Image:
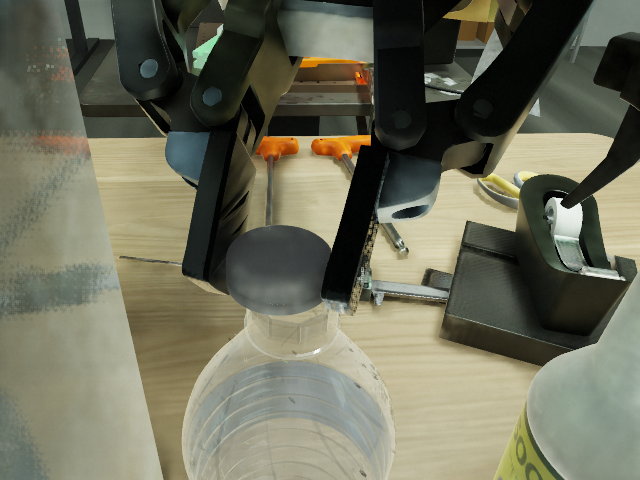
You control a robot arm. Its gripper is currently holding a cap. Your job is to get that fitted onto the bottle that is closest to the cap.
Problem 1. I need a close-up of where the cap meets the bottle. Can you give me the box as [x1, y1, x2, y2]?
[140, 200, 360, 420]
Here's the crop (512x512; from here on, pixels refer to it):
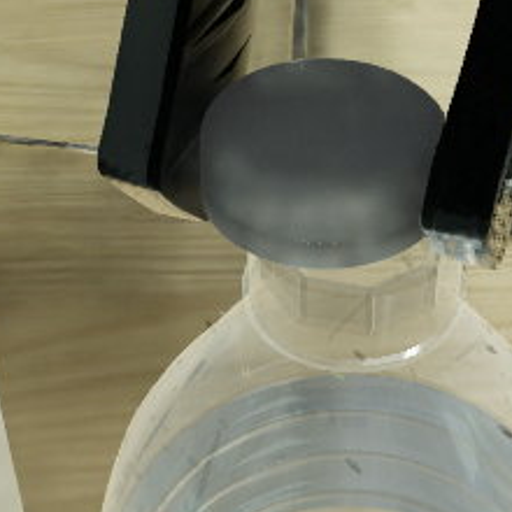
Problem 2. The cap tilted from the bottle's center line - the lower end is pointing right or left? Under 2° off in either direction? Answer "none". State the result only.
none
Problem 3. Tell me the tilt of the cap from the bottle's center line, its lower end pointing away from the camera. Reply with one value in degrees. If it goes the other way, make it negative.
-1.7
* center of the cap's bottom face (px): (325, 190)
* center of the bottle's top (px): (356, 229)
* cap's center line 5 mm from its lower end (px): (326, 152)
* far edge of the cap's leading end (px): (327, 120)
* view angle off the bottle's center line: 48.6°
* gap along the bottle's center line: 5.4 mm
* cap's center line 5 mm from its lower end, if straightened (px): (325, 153)
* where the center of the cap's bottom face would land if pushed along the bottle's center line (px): (325, 228)
